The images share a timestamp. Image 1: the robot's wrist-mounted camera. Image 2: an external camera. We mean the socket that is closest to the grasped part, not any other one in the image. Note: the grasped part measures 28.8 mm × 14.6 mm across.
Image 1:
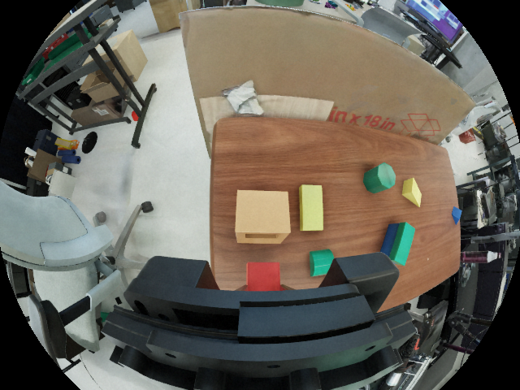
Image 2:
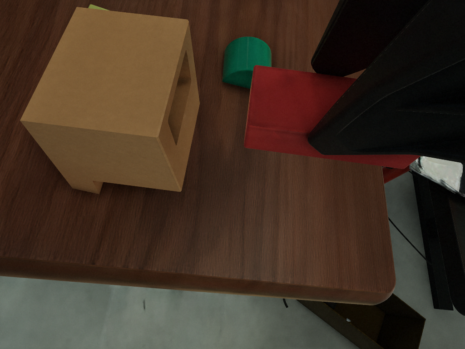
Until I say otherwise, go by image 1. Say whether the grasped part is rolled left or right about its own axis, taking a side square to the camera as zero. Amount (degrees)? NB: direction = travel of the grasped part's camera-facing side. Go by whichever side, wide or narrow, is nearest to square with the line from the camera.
Right, 10°

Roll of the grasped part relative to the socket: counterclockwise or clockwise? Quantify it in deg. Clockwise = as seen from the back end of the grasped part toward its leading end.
Clockwise, 4°

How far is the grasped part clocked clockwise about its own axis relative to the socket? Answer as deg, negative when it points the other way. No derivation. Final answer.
4

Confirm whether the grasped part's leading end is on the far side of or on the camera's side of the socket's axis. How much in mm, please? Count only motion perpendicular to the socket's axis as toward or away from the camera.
Far side, 0.3 mm

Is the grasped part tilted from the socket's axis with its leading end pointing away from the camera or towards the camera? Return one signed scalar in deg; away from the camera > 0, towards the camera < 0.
-2

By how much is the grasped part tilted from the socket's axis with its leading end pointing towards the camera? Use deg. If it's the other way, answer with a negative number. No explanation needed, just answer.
2

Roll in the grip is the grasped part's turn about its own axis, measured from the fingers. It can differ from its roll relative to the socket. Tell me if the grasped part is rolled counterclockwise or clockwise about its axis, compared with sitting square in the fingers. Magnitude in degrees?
Clockwise, 9°

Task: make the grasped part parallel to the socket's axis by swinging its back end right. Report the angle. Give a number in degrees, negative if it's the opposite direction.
0
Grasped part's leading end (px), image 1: [262, 262]
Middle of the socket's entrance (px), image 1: [262, 236]
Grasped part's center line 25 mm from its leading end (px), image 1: [263, 289]
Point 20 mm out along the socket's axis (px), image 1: [262, 257]
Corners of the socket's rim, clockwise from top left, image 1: [245, 233], [280, 234], [277, 238], [245, 238]
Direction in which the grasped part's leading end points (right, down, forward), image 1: [-0.01, -0.91, 0.42]
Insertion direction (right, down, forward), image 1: [0.00, -0.89, 0.45]
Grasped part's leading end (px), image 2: [248, 105]
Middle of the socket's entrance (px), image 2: [181, 98]
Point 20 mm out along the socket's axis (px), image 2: [234, 104]
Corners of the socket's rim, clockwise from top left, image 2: [186, 47], [191, 81], [176, 146], [167, 120]
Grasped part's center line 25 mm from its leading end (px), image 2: [315, 114]
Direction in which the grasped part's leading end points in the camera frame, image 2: [-0.99, -0.13, -0.01]
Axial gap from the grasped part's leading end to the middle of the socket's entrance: 25.0 mm
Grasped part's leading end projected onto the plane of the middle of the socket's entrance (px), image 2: [181, 97]
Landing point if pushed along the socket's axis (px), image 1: [262, 236]
